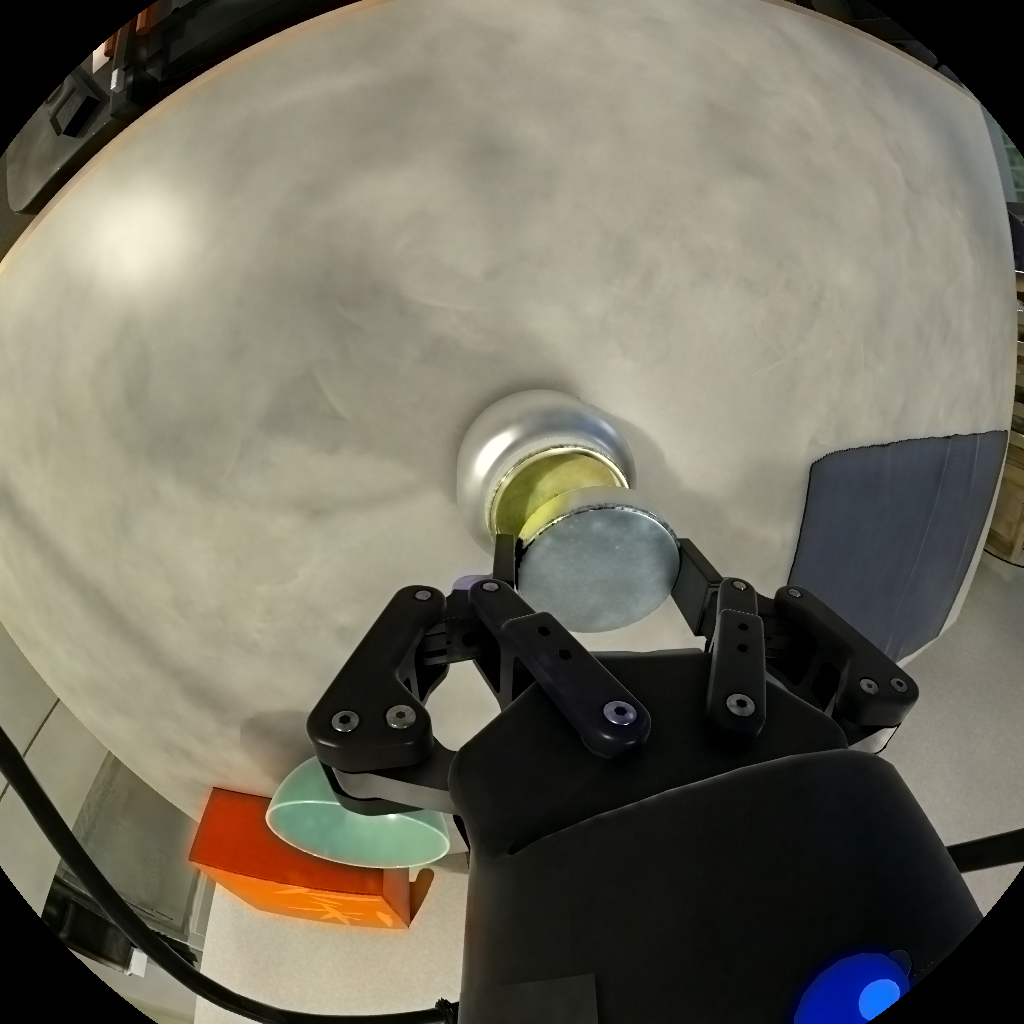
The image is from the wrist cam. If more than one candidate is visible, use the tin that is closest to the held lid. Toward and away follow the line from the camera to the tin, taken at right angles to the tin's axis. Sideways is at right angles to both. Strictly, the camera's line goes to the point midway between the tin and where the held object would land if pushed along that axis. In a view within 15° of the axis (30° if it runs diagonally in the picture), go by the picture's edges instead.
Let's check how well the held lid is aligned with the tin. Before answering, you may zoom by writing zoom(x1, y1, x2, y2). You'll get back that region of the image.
zoom(390, 350, 760, 720)
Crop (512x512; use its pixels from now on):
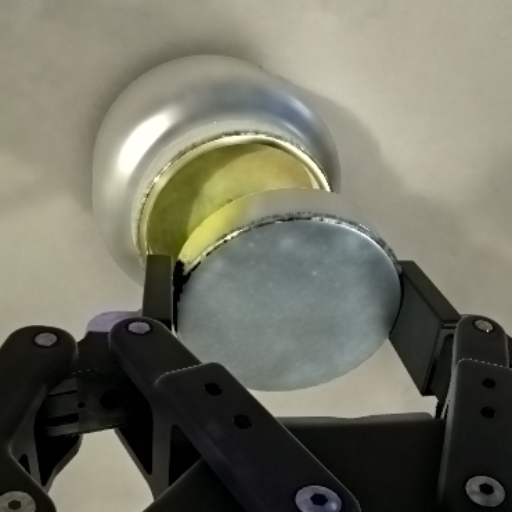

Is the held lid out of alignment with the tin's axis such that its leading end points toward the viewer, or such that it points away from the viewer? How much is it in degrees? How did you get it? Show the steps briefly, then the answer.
Leading end at (284, 284)
10 mm back along its center line: (289, 307)
If it were straight, that would be at (295, 303)
The difference has a component of 1.3 px away from the viewer
At about 2.9 px/mm, that's 1.3 / 2.9 = 0.4 mm
Its tail end leans asin(0.4 / 10) = 2° that way, so its leading end points toward the viewer
Answer: Toward, 2 degrees

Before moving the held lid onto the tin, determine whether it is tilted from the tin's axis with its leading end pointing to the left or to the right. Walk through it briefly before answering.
Leading end at (284, 284)
10 mm back along its center line: (289, 307)
If it were straight, that would be at (295, 303)
The difference has a component of 6.9 px to the left
At about 3.71 px/mm, that's 6.9 / 3.71 = 1.9 mm
Its tail end leans asin(1.9 / 10) = 11° that way, so its leading end points to the right
Answer: Right

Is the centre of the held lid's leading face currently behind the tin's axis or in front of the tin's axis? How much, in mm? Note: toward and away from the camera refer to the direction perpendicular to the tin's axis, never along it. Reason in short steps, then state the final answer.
Leading end at (284, 284), tin at (239, 232)
Gap along the axis ≈ 8.6 mm
Pushed straight on, it lands at (276, 269)
Its miss has a component of 50.2 px away from the viewer
Scale that way ≈ 2.94 px/mm
Offset = 50.2 / 2.94 = 17.1 mm
Answer: Behind, 17.1 mm

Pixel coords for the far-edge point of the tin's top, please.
(280, 305)

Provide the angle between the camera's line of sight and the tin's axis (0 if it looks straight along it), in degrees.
30 degrees

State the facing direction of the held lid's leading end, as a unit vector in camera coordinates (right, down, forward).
[0.02, -0.54, 0.84]
